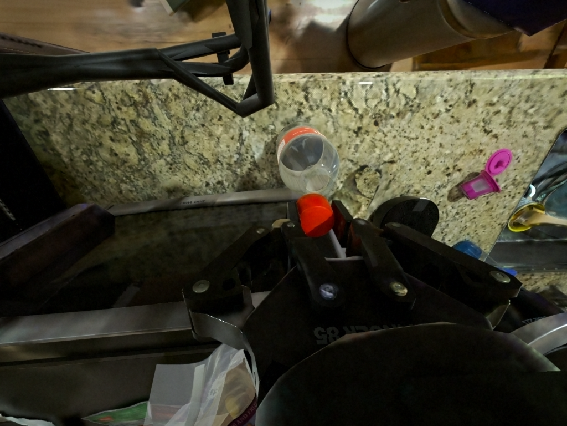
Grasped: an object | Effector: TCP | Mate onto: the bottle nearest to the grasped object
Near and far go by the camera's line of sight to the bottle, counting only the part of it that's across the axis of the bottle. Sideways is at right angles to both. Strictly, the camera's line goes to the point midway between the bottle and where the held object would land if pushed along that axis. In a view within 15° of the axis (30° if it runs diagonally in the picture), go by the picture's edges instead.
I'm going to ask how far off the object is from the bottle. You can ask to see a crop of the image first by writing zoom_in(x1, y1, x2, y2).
zoom_in(270, 160, 370, 260)
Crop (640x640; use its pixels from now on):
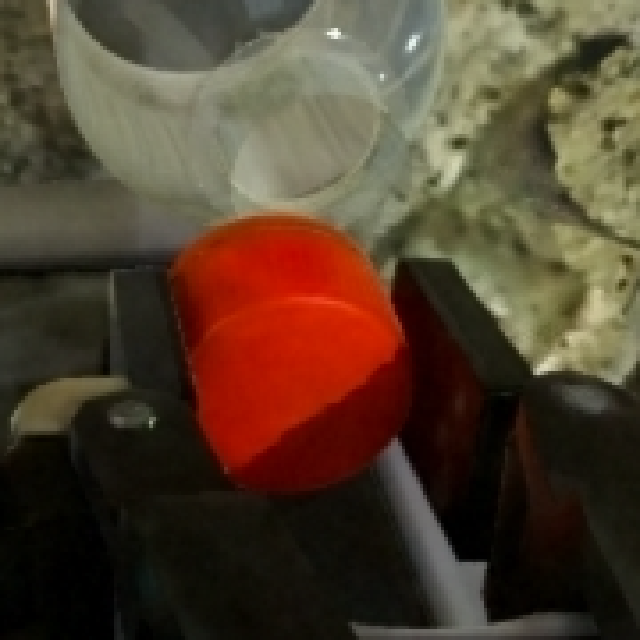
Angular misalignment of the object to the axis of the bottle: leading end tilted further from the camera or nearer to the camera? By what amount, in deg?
1.7 deg nearer
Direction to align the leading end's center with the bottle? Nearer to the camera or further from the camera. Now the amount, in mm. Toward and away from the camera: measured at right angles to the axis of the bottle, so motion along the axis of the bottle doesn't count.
6.2 mm nearer
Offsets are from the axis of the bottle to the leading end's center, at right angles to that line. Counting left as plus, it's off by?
13.7 mm
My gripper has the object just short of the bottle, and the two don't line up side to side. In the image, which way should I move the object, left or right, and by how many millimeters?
Right, 13.7 mm
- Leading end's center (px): (267, 317)
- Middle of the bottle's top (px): (300, 139)
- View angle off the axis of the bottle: 23.6 deg
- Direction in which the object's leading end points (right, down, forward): [-0.04, -0.52, 0.86]
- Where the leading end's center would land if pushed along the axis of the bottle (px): (230, 210)
